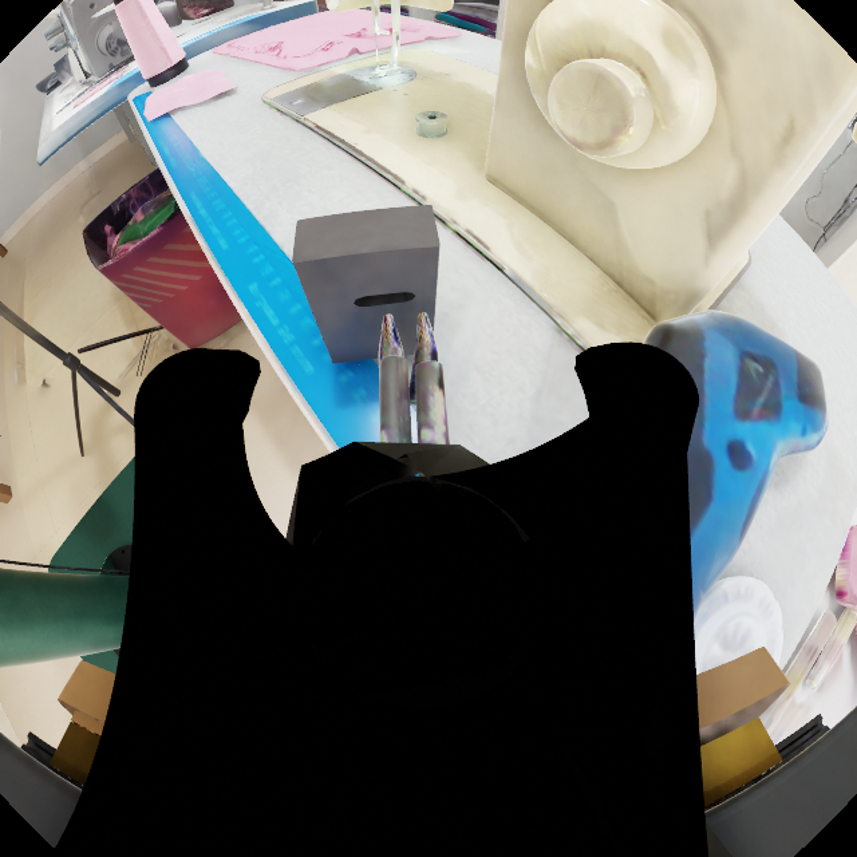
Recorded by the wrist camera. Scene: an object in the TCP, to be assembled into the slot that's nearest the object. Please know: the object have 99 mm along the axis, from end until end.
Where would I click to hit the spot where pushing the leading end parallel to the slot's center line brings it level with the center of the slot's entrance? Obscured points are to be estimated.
(403, 297)
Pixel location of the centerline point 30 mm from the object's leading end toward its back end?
(409, 409)
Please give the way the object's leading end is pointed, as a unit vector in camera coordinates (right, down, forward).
[-0.06, -0.94, 0.33]
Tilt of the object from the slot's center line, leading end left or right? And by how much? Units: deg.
Right, 4°
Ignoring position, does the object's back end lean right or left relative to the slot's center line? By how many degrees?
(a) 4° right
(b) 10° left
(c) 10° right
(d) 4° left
d
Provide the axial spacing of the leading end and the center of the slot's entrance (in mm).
6 mm
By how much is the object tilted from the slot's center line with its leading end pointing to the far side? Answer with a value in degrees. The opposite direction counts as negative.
1
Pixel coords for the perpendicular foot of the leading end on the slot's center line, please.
(385, 315)
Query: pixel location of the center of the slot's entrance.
(384, 299)
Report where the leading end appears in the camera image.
(405, 313)
